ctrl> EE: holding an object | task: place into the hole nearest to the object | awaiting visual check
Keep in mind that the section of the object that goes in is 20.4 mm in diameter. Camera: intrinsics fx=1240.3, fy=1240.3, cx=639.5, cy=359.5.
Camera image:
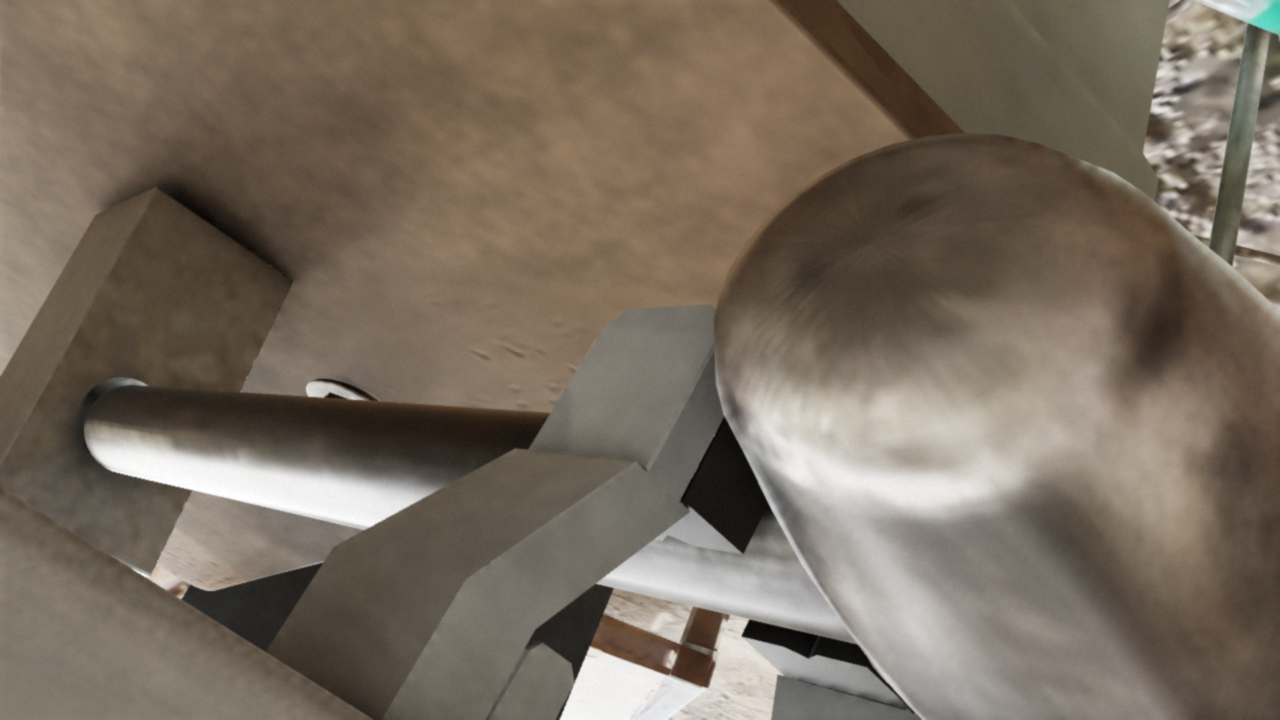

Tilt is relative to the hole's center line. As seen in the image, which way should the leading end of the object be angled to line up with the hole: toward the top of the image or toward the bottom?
bottom
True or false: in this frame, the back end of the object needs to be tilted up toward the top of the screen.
True
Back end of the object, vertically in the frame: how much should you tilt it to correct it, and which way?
6°, up
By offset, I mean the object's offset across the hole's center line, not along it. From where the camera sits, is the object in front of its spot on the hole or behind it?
in front
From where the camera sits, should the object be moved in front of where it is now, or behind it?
behind
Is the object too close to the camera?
Yes.
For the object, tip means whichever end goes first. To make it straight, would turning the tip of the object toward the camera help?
Yes
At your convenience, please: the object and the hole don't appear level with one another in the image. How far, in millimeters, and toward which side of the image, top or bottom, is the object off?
Toward the bottom, 1.7 mm
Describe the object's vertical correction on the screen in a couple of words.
Move it up
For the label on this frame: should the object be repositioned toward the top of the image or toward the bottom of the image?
Top
